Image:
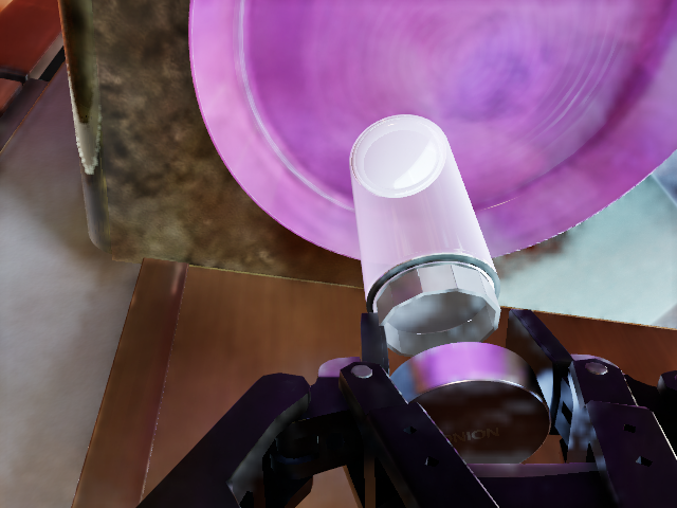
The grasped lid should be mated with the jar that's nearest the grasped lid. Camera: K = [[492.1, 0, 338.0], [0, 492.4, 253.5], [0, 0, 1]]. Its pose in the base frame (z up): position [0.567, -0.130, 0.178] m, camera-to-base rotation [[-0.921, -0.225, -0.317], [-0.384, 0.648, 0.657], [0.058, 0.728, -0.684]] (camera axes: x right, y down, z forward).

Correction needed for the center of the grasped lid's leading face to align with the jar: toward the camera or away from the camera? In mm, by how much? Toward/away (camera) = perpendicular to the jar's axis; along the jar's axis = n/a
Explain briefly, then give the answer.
Leading end at [458, 396], jar at [439, 326]
Gap along the axis ≈ 21.1 mm
Pushed straight on, it lands at [443, 334]
Its miss has a component of 7.8 px away from the camera
Scale that way ≈ 1.77 px/mm
Offset = 7.8 / 1.77 = 4.4 mm
=> Toward, 4.4 mm
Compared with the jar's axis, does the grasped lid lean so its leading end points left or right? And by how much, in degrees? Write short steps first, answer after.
Leading end at [458, 396]
10 mm back along its center line: [465, 426]
If it were straight, that would be at [466, 430]
The difference has a component of 0.0 px left
At about 3.77 px/mm, that's 0.0 / 3.77 = 0.0 mm
Its tail end leans asin(0.0 / 10) = 0° that way
=> 0°
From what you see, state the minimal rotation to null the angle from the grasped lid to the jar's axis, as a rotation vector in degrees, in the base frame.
[-10, -8, 0]
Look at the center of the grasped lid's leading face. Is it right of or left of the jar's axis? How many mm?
Right, 0.6 mm
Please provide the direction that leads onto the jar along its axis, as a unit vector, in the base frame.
[0.00, 0.00, -1.00]
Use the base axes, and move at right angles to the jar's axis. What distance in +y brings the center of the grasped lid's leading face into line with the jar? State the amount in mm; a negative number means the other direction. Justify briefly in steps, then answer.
Move right ≈ -0.6 mm, along [-0.78, -0.63, 0.00]
Move away from the camera ≈ -4.4 mm, along [-0.63, 0.78, 0.00]
y: -0.6 × -0.63 + -4.4 × 0.78 = -3.1 mm
=> -3.1
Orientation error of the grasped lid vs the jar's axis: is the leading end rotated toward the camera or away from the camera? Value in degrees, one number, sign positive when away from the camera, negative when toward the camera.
13
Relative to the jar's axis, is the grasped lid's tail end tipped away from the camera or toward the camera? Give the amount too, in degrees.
Toward, 13°
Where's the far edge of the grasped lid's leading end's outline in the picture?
[469, 440]
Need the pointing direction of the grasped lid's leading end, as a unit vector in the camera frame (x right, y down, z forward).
[0.00, -0.57, 0.82]
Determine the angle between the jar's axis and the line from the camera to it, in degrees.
57°
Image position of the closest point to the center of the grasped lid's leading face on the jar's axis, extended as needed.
[454, 389]
